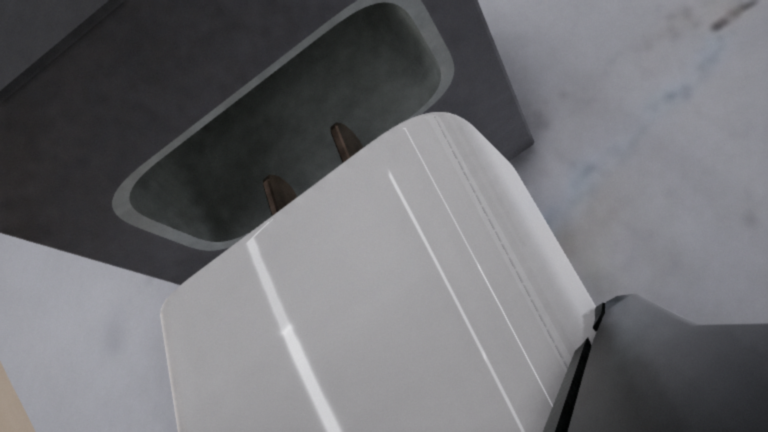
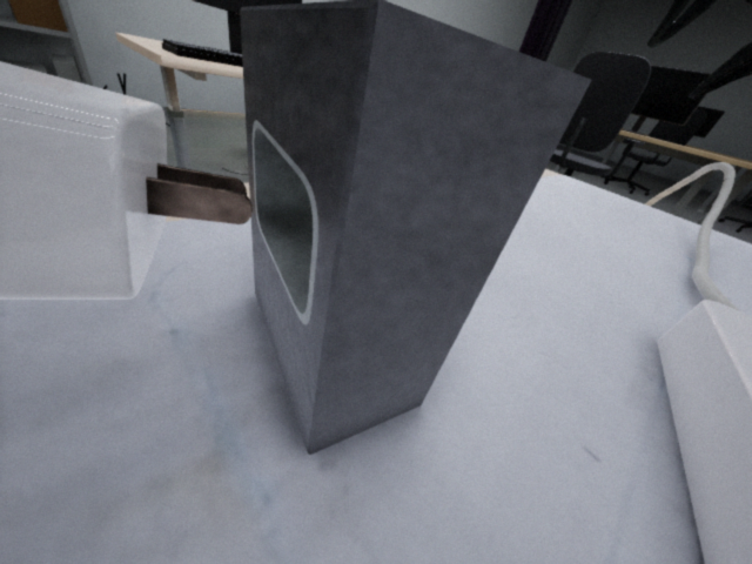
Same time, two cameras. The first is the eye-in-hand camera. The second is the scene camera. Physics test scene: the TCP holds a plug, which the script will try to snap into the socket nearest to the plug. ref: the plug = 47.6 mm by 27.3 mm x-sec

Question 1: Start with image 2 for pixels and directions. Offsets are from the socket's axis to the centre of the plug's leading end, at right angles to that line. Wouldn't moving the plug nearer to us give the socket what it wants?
No

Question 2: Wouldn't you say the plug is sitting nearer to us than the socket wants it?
Yes

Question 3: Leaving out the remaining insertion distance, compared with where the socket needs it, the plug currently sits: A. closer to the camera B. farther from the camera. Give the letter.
A

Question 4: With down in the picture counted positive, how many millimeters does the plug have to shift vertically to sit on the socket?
3 mm

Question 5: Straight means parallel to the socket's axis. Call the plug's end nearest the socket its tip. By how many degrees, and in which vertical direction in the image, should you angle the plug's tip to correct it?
10° up

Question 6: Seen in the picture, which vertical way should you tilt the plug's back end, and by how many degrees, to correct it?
Down, 10°

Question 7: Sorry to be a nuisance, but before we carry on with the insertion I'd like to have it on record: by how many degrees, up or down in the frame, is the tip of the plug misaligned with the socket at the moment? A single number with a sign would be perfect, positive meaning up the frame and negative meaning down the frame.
-10°
